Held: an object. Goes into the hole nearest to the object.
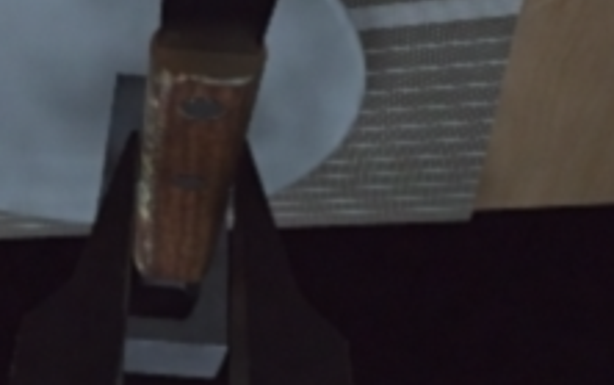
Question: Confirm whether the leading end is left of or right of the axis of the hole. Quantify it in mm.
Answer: right, 3 mm

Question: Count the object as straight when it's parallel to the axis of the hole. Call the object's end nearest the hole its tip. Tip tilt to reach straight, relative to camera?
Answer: 5° toward the camera.

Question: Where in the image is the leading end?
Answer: x=173, y=256

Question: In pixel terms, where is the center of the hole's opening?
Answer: x=156, y=284

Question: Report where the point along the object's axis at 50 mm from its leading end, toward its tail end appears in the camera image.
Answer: x=186, y=181

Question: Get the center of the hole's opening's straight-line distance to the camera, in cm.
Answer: 19.6 cm

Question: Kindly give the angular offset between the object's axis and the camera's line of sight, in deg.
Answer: 15 degrees

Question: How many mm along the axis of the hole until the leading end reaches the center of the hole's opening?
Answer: 23 mm

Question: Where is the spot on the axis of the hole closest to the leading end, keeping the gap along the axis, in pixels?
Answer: x=160, y=253

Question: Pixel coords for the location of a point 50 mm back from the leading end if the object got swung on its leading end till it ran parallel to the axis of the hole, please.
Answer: x=188, y=161
